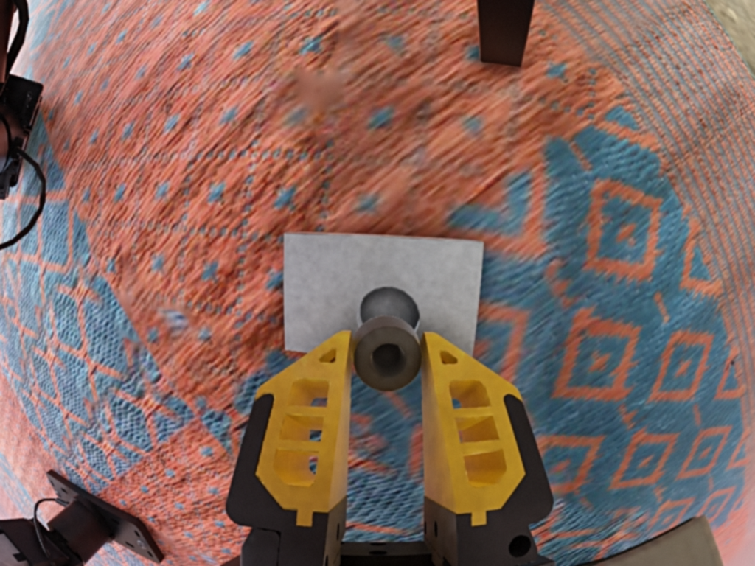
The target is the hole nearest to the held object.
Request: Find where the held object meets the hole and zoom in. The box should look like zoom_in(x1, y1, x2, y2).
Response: zoom_in(320, 250, 490, 420)
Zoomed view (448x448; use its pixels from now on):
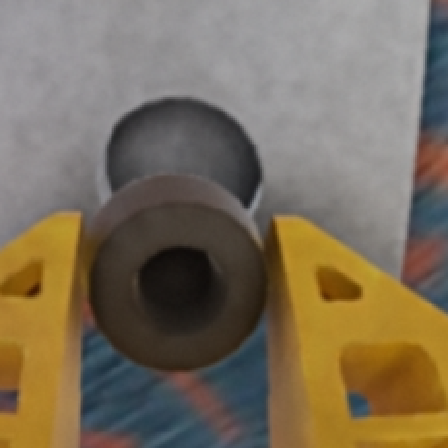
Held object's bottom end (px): (170, 260)
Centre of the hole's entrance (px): (178, 178)
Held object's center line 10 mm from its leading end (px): (177, 282)
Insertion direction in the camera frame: [0.13, -0.16, 0.98]
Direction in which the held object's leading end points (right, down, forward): [-0.06, -0.11, 0.99]
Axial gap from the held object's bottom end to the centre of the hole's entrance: 17.9 mm
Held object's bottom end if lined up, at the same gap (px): (164, 212)
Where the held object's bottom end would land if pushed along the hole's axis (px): (183, 221)

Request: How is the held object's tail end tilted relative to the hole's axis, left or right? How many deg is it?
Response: Right, 10°

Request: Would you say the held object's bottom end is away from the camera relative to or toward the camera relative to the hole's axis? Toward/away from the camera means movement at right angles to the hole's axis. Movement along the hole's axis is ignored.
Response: Away

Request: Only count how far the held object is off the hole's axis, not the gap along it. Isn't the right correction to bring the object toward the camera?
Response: Yes

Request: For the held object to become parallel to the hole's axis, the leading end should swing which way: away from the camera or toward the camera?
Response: Toward

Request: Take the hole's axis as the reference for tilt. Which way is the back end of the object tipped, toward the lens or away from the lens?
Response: Toward the lens
